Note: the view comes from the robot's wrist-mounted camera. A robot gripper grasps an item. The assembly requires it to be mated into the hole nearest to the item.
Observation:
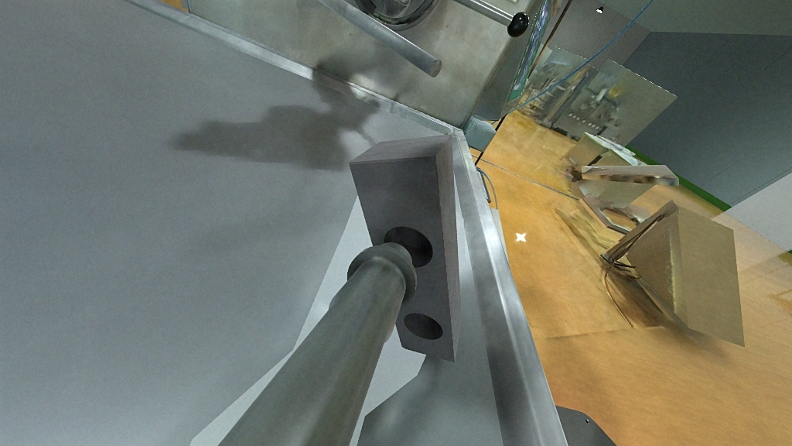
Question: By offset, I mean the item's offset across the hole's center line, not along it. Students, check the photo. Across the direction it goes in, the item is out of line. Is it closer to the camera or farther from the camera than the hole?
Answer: Closer
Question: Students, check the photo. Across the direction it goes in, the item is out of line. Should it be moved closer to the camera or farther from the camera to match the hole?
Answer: Farther
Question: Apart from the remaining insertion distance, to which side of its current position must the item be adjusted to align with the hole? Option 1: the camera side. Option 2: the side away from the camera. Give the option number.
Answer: 2
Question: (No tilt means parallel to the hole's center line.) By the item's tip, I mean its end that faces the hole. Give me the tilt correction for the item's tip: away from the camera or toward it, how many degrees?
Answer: Toward the camera, 23°
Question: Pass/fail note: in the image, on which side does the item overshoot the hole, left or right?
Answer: Left
